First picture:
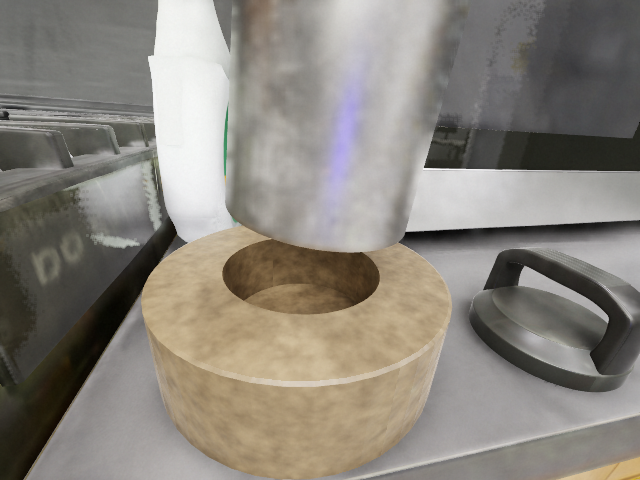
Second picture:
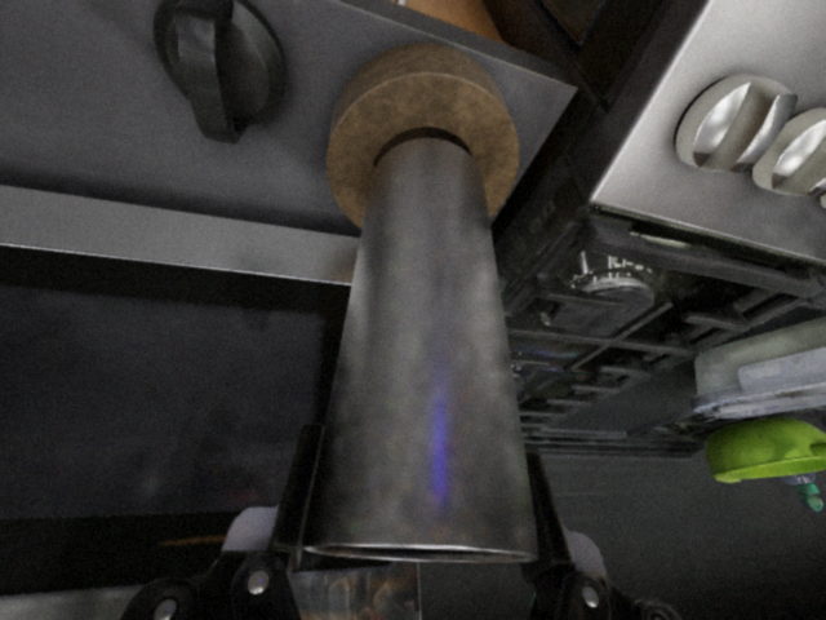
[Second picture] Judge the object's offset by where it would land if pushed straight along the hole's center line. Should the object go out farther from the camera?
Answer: Yes
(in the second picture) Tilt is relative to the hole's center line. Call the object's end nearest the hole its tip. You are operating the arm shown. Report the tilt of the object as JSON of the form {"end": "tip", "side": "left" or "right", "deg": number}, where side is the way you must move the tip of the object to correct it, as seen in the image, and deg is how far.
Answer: {"end": "tip", "side": "left", "deg": 5}
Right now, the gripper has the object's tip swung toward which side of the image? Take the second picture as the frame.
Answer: Right
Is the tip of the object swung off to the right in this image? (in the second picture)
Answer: Yes.
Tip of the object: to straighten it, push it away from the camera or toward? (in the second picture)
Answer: Toward
